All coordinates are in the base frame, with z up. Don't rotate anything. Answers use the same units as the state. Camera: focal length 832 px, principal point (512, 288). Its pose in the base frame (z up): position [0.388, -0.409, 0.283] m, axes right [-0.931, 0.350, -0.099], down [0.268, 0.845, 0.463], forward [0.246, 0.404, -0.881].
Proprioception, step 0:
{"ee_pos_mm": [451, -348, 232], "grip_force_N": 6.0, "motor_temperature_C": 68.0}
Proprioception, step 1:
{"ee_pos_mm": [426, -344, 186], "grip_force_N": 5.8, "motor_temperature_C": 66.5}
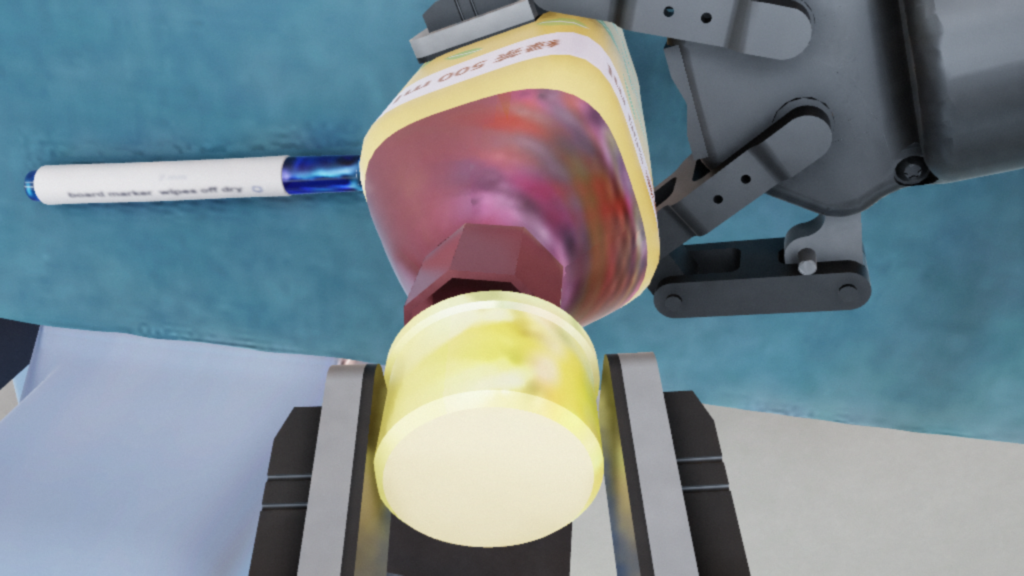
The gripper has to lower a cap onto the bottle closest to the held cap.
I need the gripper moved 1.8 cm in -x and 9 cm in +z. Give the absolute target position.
[408, -344, 276]
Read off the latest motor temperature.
66.5 C
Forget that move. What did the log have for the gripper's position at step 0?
[451, -348, 232]
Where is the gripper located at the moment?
[426, -344, 186]
